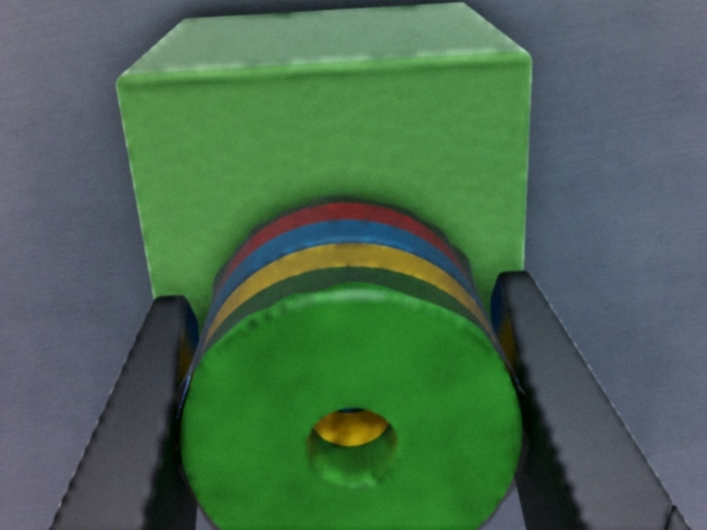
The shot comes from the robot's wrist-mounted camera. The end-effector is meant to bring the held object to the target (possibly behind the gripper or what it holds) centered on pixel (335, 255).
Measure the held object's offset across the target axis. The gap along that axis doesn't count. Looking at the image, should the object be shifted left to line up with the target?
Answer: Yes

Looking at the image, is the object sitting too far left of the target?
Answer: No

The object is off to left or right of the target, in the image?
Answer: Right

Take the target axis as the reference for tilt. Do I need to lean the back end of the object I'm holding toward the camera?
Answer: No.

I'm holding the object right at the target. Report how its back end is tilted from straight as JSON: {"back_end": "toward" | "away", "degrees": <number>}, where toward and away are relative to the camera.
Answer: {"back_end": "toward", "degrees": 1.8}

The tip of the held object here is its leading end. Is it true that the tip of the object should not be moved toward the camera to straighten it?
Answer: No

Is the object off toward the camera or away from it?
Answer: away

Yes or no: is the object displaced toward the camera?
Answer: No

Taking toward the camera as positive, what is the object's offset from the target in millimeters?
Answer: -10.2 mm
